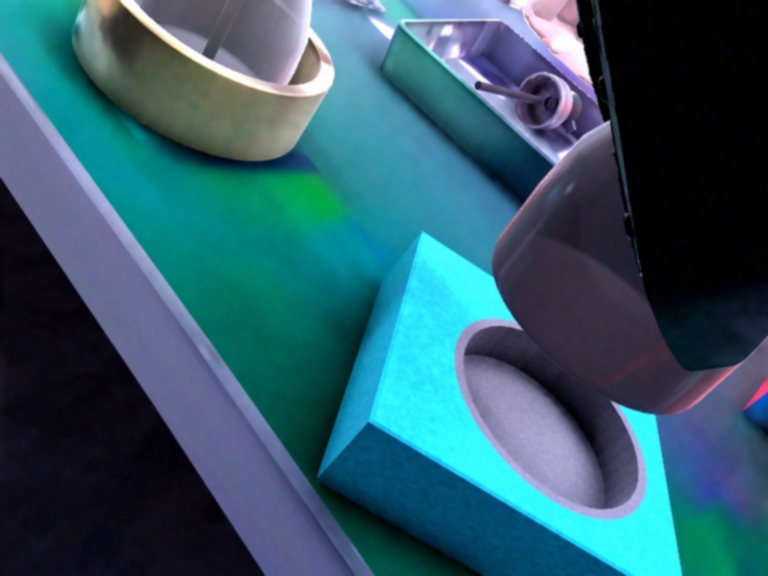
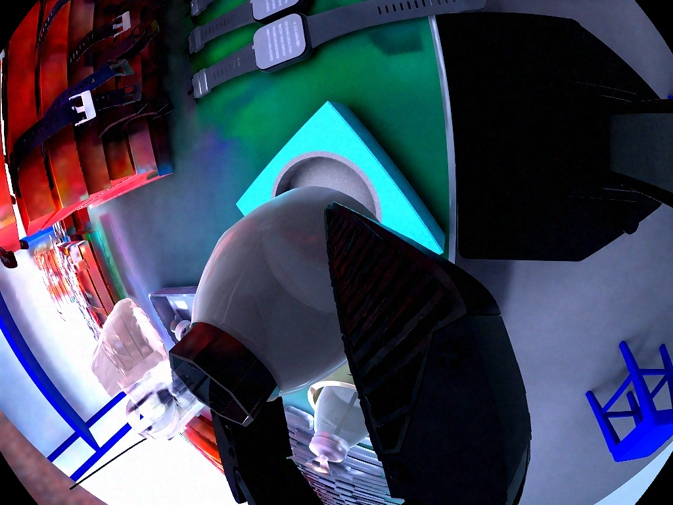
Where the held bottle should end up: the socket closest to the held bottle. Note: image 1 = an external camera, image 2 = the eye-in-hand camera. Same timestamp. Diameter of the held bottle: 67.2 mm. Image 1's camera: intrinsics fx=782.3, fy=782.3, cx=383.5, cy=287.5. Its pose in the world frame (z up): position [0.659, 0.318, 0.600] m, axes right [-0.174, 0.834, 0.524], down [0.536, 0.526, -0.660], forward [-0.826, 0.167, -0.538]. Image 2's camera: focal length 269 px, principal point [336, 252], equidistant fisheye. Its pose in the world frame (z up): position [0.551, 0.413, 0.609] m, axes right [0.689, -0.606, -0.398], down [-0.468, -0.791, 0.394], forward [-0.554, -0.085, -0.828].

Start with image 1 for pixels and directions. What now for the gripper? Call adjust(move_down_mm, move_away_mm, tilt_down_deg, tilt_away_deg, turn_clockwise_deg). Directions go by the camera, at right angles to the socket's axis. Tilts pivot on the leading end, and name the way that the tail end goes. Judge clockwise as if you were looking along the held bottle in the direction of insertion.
adjust(11.4, 18.5, 3, 2, 0)
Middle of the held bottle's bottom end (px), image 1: [592, 319]
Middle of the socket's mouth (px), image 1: [552, 410]
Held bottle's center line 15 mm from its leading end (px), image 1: [627, 280]
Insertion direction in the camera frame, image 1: [-0.52, 0.66, 0.54]
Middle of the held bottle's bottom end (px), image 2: [322, 255]
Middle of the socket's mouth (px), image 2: [321, 213]
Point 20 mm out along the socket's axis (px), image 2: [304, 223]
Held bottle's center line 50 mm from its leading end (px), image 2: [263, 326]
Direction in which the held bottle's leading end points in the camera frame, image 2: [0.35, -0.45, 0.82]
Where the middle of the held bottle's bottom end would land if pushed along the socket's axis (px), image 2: [353, 228]
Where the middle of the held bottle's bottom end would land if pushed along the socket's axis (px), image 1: [503, 404]
